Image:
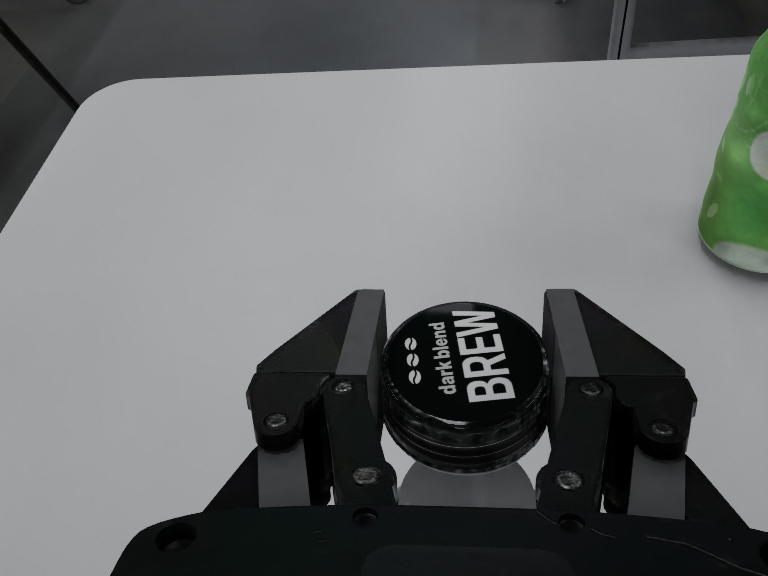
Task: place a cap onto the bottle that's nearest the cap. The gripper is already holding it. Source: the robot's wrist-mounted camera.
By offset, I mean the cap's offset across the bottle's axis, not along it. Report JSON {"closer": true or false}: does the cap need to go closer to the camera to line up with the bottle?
{"closer": true}

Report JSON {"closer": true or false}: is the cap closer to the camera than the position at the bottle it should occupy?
{"closer": false}

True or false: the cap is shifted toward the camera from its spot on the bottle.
False

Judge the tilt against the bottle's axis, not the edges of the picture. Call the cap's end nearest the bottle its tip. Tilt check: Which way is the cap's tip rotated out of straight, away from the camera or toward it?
The tip is rotated 3.9° toward the camera.

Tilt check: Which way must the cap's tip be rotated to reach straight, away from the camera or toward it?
The tip must be rotated 3.9° away from the camera.
